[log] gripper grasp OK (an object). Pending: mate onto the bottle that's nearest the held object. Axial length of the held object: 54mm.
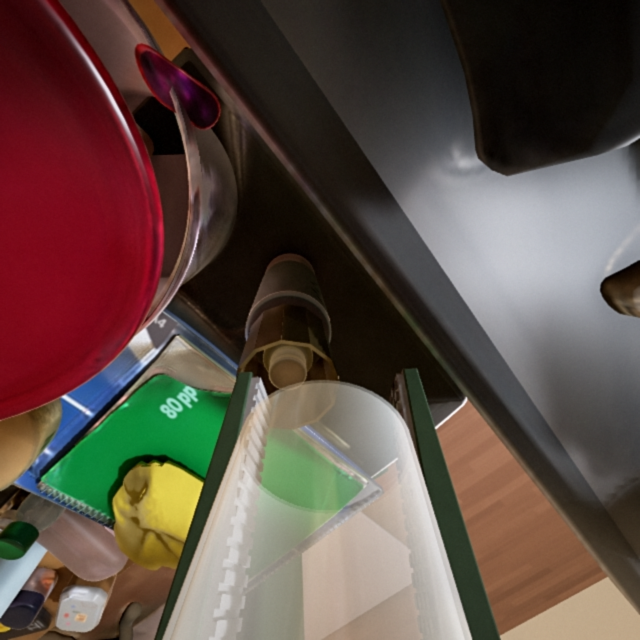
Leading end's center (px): (324,452)
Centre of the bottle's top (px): (287,388)
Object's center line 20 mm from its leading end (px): (322,524)
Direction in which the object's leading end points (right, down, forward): [0.04, -0.37, 0.93]
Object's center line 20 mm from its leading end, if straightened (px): (334,523)
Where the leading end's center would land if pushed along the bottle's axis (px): (314,379)
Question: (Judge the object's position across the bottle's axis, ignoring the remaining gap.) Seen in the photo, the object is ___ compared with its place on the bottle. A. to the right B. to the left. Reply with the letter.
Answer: A
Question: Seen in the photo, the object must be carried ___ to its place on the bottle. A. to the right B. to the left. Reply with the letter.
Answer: B
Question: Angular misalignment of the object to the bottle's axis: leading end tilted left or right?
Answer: Right
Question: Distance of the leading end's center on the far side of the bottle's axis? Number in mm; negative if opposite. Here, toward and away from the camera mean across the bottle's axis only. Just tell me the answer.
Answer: -3
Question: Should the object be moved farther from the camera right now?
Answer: Yes
